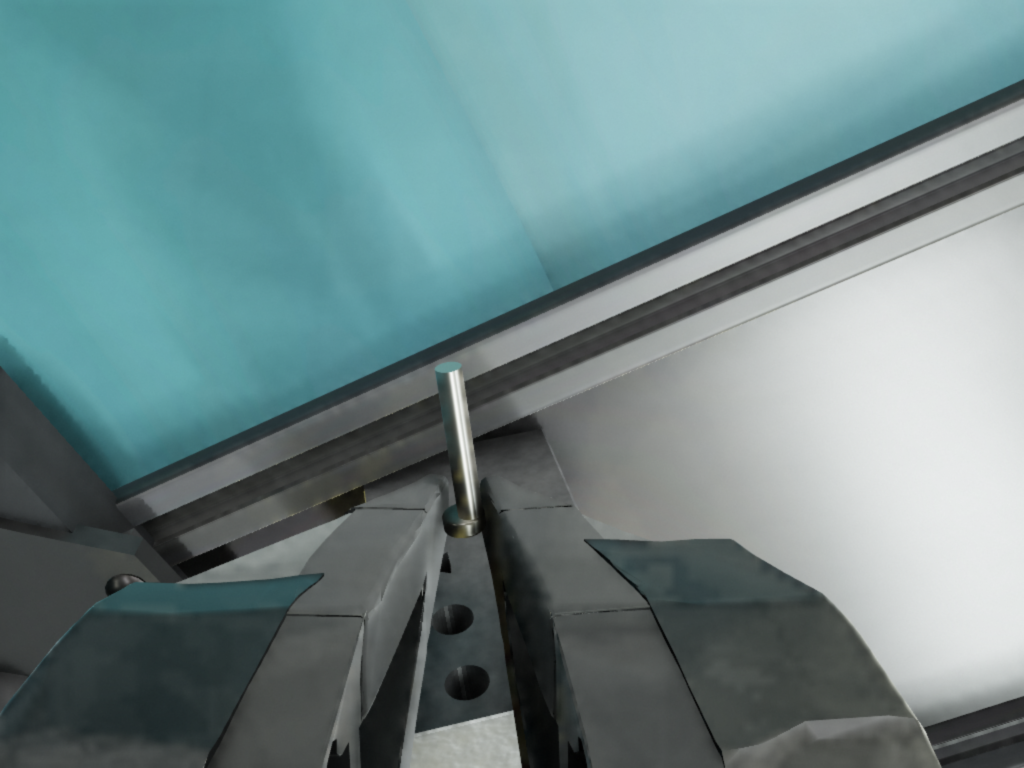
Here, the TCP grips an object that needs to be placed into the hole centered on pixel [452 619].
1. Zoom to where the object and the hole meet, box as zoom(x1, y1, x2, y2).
zoom(250, 280, 680, 710)
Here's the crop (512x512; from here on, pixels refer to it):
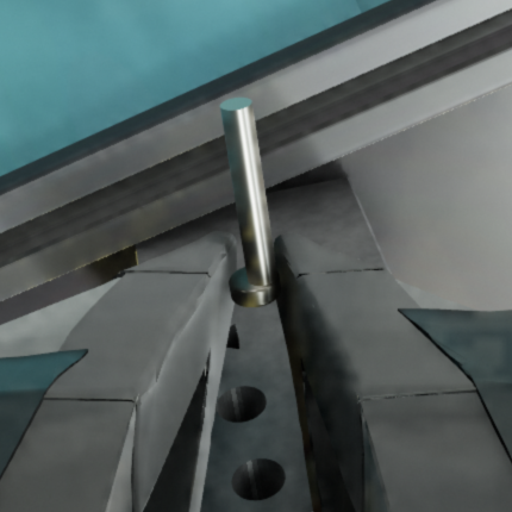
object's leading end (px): x=256, y=295
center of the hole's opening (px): x=241, y=404
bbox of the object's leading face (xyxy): [231, 281, 281, 309]
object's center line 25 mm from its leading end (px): x=230, y=126
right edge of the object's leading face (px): x=281, y=290
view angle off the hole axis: 47 degrees
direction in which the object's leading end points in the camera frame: [0.11, 0.91, 0.40]
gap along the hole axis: 0.0234 m
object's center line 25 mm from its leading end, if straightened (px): x=231, y=137
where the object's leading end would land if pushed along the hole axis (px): x=276, y=421
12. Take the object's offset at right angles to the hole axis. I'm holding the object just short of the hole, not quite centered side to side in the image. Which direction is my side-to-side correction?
Leftward.
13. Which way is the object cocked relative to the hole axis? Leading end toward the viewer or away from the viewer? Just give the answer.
toward
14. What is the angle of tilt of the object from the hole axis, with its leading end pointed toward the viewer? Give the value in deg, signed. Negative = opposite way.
+7
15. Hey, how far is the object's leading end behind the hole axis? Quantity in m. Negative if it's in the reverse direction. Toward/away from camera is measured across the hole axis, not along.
-0.0049
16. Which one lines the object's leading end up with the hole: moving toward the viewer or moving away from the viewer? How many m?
away, 0.0049 m
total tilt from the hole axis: 7 degrees
